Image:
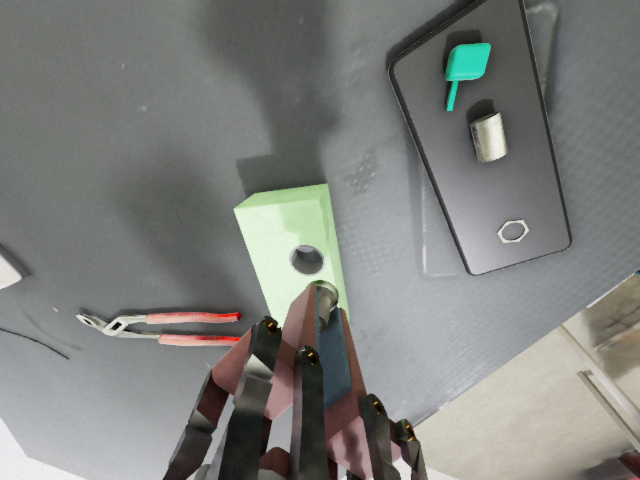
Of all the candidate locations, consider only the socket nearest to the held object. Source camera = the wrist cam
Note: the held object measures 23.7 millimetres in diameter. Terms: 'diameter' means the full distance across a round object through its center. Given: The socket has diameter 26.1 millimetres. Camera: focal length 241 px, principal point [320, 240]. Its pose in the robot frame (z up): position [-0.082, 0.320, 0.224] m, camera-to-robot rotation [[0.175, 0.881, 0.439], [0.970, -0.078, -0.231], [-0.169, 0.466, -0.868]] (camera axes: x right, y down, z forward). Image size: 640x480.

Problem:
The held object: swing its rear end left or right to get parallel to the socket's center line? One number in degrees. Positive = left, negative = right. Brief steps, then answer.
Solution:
Leading end at [322, 293]
10 mm back along its center line: [319, 303]
If it were straight, that would be at [319, 303]
The difference has a component of 0.3 px left
At about 1.51 px/mm, that's 0.3 / 1.51 = 0.2 mm
Its rear end leans asin(0.2 / 10) = 1° that way, so its leading end points right
=> -1
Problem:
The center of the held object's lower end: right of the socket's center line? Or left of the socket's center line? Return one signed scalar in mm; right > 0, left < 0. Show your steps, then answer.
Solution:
Leading end at [322, 293], socket at [306, 261]
Gap along the axis ≈ 28.7 mm
Pushed straight in, it lands at [327, 270]
Its miss has a component of 22.8 px right
Scale that way ≈ 1.25 px/mm
Offset = 22.8 / 1.25 = 18.2 mm
=> 18.2
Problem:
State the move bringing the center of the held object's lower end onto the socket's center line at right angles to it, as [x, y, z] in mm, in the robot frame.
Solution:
[-9.7, -15.6, 0.0]
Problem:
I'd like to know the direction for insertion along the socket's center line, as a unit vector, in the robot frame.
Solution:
[0.00, 0.00, -1.00]
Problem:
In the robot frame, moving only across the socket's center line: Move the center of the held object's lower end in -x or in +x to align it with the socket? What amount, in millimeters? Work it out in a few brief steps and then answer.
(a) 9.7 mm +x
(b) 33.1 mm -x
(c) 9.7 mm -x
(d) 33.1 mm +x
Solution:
Move right ≈ -18.2 mm, along [0.43, 0.90, 0.00]
Move away from the camera ≈ -2.1 mm, along [0.90, -0.43, 0.00]
x: -18.2 × 0.43 + -2.1 × 0.9 = -9.7 mm
=> c
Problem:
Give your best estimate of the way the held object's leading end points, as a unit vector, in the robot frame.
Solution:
[0.01, 0.02, -1.00]
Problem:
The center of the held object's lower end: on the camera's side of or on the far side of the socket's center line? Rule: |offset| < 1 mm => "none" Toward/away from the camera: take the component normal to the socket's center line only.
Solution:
far side
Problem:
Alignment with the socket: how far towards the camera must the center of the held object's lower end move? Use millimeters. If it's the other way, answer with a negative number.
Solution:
2.1
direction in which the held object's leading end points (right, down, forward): [0.19, -0.46, 0.87]
